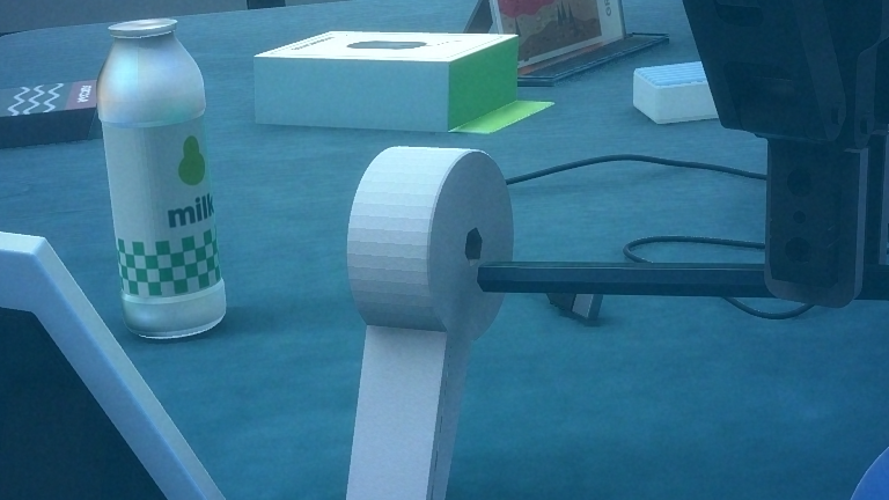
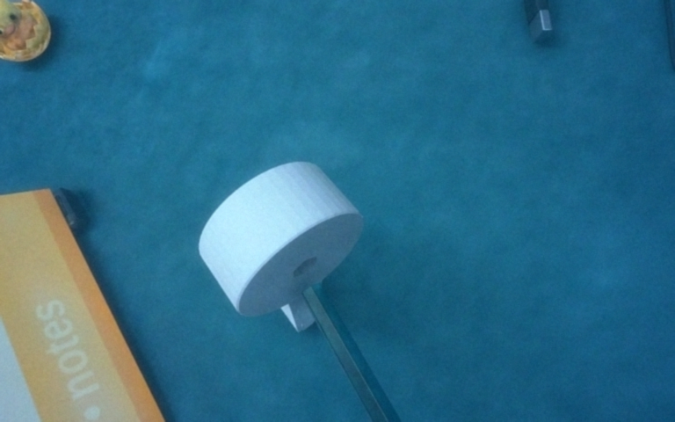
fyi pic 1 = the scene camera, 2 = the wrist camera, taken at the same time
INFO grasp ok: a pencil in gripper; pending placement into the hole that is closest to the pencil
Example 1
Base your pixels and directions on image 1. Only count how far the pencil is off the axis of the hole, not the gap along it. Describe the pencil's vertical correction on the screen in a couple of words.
Move it up
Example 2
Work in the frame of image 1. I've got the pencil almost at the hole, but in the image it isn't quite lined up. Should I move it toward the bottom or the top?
top
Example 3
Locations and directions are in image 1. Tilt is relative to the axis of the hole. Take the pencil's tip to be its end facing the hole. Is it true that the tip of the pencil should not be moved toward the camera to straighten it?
No
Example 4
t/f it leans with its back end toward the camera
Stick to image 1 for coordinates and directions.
true
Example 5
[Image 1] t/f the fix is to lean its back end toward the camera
false
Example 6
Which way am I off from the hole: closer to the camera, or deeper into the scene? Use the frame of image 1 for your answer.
Closer to the camera.
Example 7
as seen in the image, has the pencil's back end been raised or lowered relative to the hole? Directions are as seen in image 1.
it's been raised.
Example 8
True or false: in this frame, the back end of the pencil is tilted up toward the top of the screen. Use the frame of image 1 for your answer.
True
